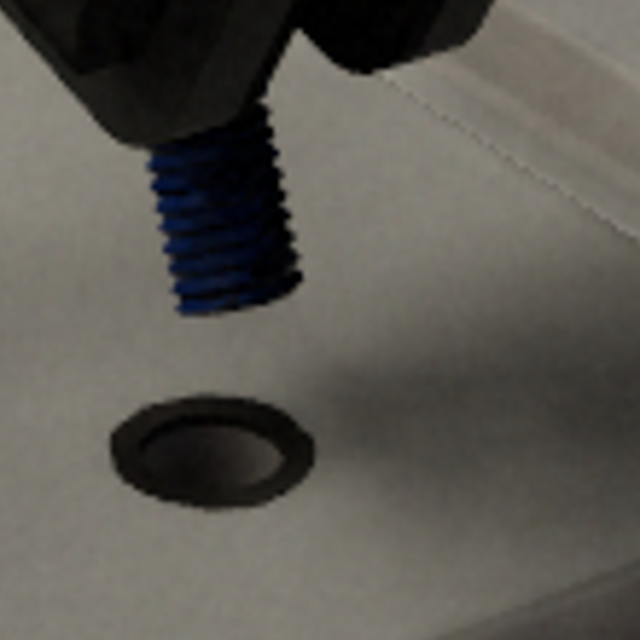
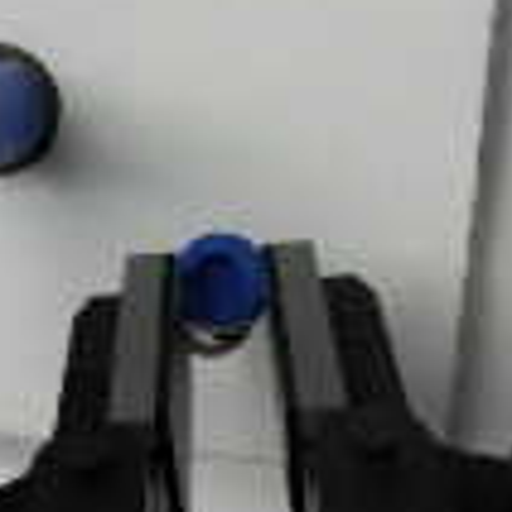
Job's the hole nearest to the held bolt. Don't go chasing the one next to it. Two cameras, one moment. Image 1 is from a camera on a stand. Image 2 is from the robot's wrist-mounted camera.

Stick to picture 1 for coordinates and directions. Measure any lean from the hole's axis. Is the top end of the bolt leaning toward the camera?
No
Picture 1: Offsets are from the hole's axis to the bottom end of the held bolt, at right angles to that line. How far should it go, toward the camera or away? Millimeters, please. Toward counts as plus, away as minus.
+4 mm
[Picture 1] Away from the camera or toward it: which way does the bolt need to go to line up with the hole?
toward
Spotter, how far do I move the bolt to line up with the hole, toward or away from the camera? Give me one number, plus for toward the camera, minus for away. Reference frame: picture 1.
+4 mm
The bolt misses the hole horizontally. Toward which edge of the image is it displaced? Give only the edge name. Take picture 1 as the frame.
right
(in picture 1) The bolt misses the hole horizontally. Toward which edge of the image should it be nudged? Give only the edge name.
left
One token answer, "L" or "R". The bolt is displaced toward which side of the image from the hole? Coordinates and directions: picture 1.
R
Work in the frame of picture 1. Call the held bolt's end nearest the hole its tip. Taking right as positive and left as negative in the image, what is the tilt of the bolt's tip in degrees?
12°
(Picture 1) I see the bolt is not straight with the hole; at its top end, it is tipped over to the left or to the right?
It is tipped to the left.
